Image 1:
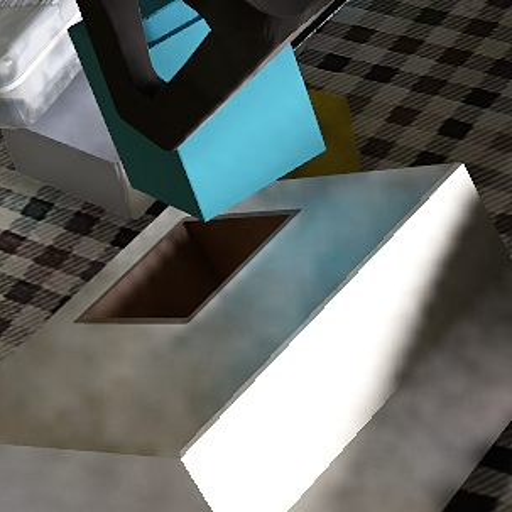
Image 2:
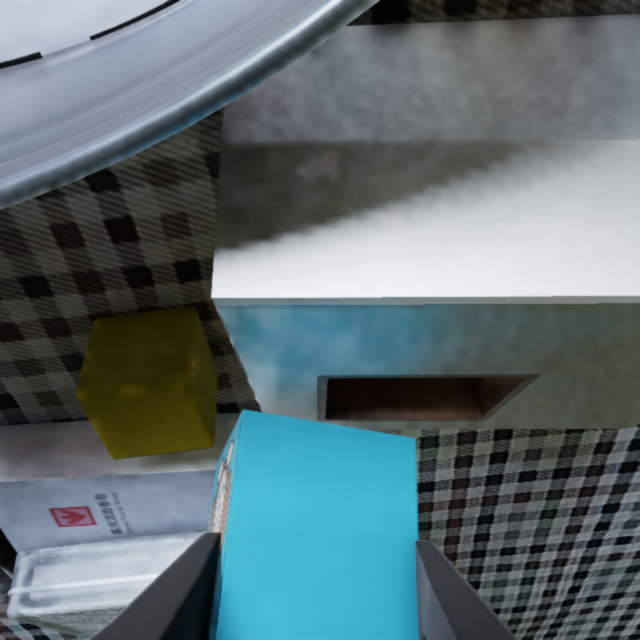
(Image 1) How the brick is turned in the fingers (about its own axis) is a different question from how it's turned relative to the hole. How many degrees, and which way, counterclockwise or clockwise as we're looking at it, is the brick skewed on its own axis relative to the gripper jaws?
15 degrees clockwise
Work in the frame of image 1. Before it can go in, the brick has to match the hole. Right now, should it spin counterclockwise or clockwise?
counterclockwise
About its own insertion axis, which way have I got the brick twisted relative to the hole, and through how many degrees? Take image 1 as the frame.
Clockwise, through 15 degrees.
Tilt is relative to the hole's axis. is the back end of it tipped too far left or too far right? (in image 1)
right
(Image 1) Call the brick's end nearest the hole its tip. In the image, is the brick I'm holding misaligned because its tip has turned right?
No
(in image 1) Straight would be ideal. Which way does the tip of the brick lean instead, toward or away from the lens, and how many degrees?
Away from the lens, 6°
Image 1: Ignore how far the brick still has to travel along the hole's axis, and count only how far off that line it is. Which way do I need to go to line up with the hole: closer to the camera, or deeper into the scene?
Closer to the camera.
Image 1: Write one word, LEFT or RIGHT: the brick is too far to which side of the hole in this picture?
RIGHT
